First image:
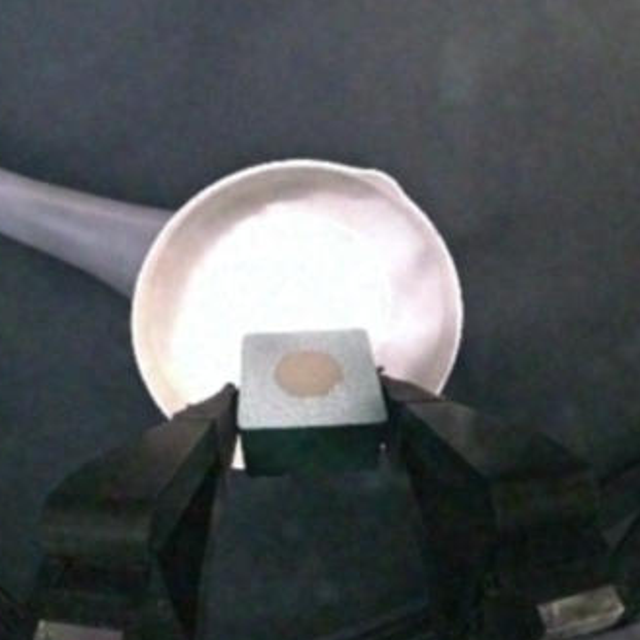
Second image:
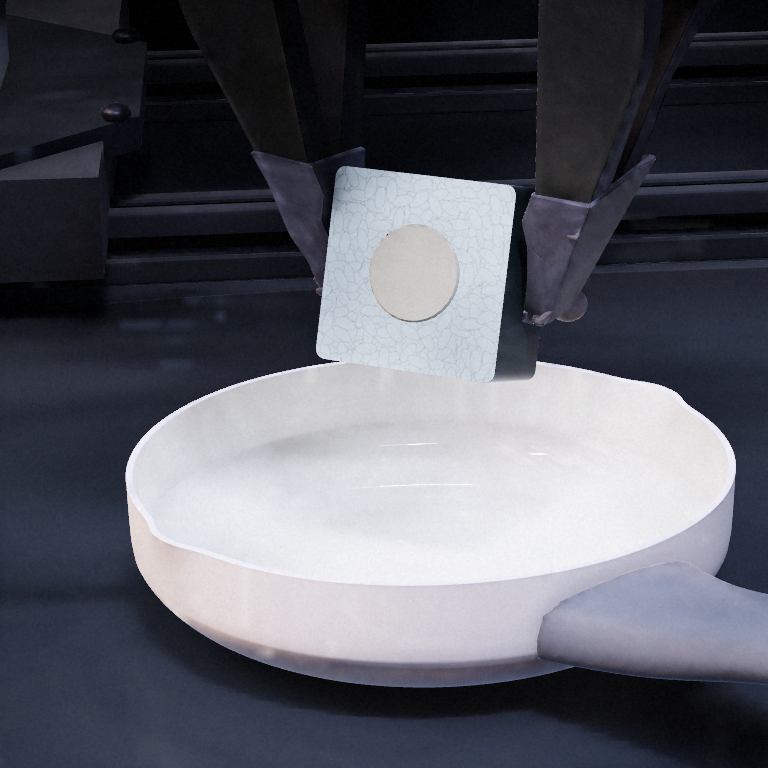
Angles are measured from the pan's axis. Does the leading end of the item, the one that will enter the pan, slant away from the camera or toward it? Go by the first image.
toward
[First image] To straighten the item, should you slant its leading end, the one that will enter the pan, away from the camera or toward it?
away
